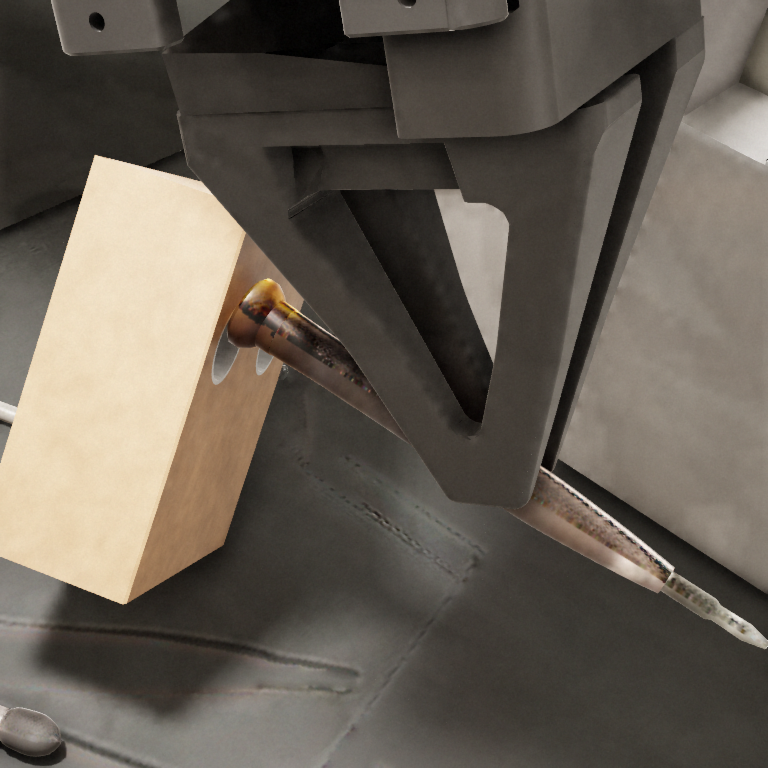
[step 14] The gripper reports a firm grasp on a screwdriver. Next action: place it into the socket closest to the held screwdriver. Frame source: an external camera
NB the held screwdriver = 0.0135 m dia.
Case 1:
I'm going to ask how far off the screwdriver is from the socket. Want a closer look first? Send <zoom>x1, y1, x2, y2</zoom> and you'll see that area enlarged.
<zoom>140, 130, 440, 430</zoom>
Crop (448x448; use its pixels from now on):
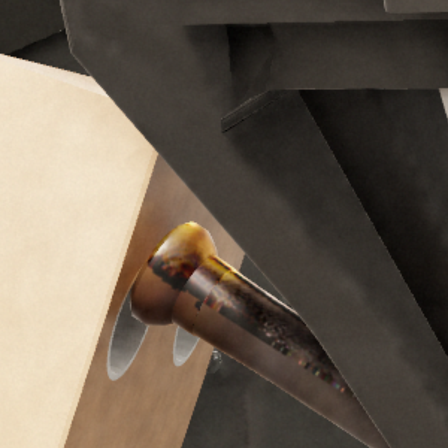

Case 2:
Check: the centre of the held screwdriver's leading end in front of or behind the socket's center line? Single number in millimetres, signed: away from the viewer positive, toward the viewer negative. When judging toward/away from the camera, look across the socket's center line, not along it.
-5.0

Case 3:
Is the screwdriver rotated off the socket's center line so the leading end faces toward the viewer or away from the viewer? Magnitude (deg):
3° away

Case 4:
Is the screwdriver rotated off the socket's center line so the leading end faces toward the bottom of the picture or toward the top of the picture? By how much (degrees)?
13° up

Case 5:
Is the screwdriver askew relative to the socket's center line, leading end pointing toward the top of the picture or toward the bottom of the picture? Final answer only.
up

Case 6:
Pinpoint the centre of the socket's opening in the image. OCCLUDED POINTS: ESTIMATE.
[134, 318]

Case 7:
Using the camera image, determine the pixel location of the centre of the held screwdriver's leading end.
[155, 264]

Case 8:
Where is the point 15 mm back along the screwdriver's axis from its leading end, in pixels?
[257, 330]

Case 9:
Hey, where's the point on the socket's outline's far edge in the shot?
[148, 322]

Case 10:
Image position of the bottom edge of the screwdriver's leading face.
[125, 312]

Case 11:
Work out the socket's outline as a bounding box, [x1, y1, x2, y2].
[109, 262, 158, 374]

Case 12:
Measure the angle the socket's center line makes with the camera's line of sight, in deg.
75

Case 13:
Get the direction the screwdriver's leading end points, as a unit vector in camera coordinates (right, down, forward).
[-0.82, -0.53, 0.19]

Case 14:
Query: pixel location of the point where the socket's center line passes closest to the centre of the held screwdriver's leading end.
[145, 322]

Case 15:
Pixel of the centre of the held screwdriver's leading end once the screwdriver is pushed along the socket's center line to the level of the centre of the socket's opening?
[144, 260]

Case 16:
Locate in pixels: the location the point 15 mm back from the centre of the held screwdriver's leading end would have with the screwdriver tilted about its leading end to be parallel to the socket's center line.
[270, 305]
